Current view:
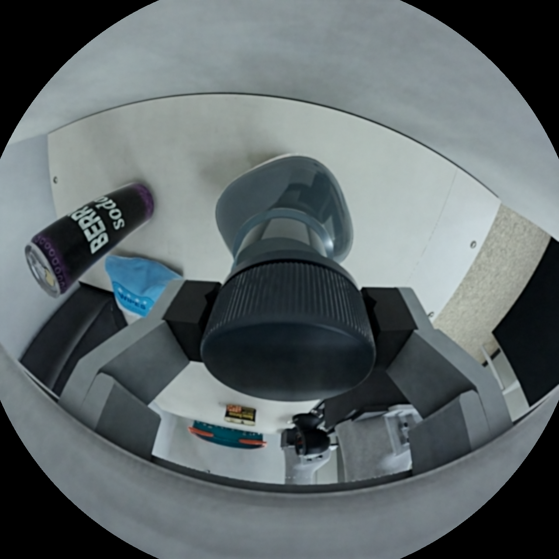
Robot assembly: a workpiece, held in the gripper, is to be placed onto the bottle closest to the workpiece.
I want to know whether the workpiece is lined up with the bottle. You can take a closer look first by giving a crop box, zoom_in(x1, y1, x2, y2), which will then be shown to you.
zoom_in(170, 200, 380, 410)
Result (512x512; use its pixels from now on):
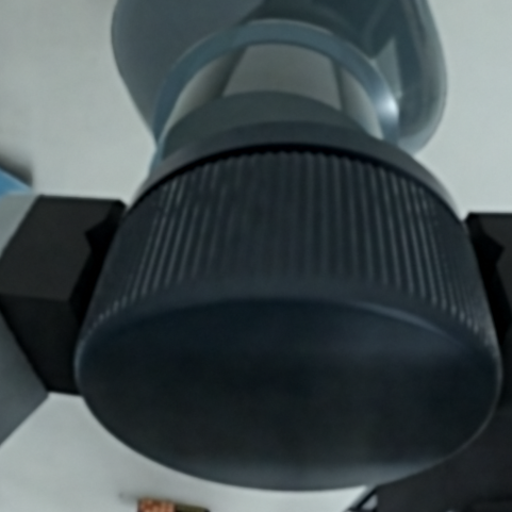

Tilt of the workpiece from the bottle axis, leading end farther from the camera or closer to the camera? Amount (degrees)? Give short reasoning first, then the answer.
If it were straight, the workpiece would be seen about 45° from end-on
It's seen about 47° from end-on
Its back end leans 47 - 45 = 2° farther from the camera, so its leading end points closer to the camera
So: Closer, 2 degrees
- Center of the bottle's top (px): (268, 205)
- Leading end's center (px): (292, 274)
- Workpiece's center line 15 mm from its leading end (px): (287, 392)
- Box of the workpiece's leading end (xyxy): [120, 121, 467, 368]
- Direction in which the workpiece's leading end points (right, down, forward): [0.06, -0.62, 0.78]
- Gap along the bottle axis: 12.4 mm
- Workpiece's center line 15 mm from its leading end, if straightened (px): (288, 389)
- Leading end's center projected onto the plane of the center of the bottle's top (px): (294, 207)
